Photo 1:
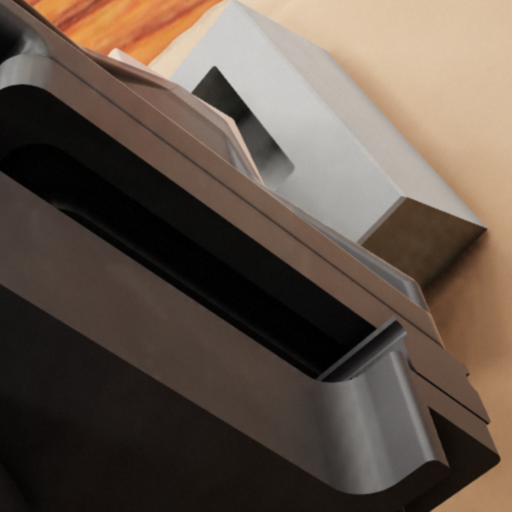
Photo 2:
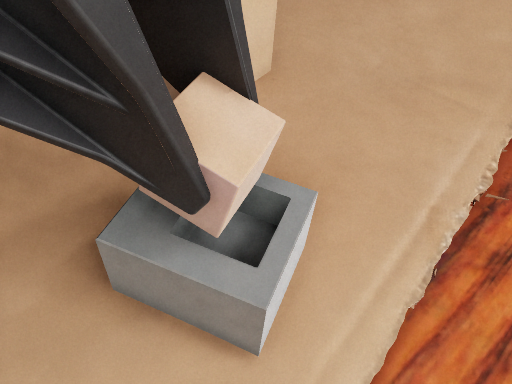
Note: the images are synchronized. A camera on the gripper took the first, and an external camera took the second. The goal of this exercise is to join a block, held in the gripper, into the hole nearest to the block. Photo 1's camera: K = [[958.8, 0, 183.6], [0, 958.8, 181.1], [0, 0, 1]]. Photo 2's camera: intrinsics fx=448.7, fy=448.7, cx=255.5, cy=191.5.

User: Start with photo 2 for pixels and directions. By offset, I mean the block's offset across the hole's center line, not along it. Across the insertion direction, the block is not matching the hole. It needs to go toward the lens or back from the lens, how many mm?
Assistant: Toward the lens, 8.1 mm.

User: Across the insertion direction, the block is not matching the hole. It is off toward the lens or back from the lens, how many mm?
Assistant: Back from the lens, 8.1 mm.

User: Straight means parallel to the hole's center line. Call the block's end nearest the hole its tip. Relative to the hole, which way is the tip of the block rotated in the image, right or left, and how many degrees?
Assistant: Left, 11 degrees

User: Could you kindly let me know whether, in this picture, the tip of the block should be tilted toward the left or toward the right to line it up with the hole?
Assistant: The tip should be tilted toward the right.

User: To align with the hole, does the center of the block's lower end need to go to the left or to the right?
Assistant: right

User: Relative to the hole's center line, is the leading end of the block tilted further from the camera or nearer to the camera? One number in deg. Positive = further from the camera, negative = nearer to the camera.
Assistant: +8

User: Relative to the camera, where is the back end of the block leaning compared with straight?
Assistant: Toward the camera

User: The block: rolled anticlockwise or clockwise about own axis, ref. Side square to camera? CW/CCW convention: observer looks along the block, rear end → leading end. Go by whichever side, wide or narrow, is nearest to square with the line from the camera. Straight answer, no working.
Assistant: clockwise

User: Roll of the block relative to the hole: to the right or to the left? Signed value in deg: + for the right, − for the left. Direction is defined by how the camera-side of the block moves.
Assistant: -4

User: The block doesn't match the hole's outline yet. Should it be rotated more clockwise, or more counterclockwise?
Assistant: It should be rotated more counterclockwise.
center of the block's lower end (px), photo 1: x=202, y=224
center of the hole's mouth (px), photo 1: x=202, y=172
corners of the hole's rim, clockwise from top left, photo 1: x=214, y=64, x=296, y=167, x=189, y=285, x=121, y=177
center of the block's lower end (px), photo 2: x=202, y=183
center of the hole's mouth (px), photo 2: x=232, y=214
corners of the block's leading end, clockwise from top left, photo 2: x=188, y=133, x=260, y=176, x=217, y=239, x=137, y=190
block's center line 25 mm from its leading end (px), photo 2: x=216, y=133
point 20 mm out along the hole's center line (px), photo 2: x=234, y=172
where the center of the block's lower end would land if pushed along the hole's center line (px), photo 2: x=202, y=195
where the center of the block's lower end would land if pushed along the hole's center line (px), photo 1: x=224, y=229

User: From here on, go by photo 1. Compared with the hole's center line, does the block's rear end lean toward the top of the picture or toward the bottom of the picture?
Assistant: up
